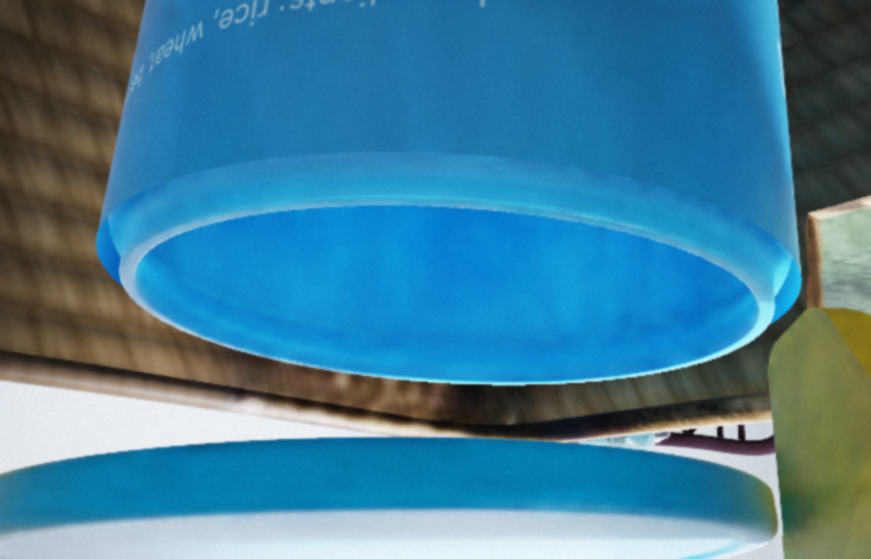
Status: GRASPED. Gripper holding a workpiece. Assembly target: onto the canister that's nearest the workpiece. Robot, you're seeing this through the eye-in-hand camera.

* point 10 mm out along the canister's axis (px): (440, 392)
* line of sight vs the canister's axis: 75 degrees
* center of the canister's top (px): (444, 324)
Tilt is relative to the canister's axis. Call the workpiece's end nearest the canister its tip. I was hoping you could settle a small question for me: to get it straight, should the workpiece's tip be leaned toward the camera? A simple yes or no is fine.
Yes
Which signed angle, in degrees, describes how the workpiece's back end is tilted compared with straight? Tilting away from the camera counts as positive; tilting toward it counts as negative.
-6°
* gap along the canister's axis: 27.7 mm
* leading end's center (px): (379, 519)
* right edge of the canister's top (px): (749, 345)
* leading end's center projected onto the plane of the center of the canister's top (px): (395, 323)
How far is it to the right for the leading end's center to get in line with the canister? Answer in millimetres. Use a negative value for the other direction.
7.3
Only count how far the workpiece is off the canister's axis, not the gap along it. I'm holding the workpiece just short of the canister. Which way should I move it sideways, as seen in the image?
Right.
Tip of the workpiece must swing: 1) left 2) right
2
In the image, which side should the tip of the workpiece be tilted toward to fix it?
Right
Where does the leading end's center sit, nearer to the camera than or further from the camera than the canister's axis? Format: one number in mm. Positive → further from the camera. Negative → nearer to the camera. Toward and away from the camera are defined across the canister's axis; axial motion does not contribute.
1.0
